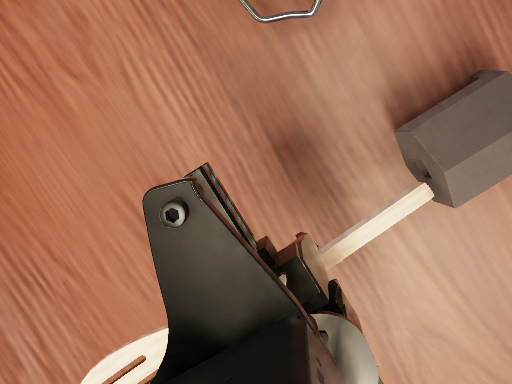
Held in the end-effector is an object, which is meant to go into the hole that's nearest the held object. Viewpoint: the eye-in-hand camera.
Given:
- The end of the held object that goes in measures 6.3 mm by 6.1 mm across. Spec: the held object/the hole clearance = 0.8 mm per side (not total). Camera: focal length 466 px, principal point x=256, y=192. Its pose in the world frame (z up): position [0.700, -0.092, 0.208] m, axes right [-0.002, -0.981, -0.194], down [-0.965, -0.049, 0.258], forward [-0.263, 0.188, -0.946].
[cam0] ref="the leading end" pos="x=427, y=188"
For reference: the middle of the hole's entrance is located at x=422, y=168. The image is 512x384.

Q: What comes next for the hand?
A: Swing the object's tail end 3.3 degrees up in the image and 6.5 degrees farther from the camera, pivoting on its leading end. Move the object 7 mm up in the image. Then guide it straight in.
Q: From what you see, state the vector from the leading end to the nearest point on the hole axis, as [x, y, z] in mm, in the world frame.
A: [4.9, 3.8, -2.3]
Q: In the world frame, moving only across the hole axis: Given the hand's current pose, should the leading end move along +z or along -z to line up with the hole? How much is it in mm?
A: 2 mm -z
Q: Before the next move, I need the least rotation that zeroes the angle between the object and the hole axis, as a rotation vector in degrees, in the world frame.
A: [-6, -3, -1]
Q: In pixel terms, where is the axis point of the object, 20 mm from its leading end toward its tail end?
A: x=381, y=219
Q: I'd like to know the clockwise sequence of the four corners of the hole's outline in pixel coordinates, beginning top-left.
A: x=413, y=159, x=421, y=160, x=432, y=178, x=423, y=177
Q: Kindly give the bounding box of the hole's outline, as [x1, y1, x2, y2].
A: [413, 159, 432, 178]
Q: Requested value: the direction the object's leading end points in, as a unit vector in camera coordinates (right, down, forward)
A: [0.83, -0.56, 0.08]
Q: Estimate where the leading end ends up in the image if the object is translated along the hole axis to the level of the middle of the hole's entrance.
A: x=433, y=184
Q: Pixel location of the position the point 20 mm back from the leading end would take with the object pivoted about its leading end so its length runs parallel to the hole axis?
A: x=378, y=217
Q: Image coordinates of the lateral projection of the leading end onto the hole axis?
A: x=416, y=172
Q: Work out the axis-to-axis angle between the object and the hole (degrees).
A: 7.3
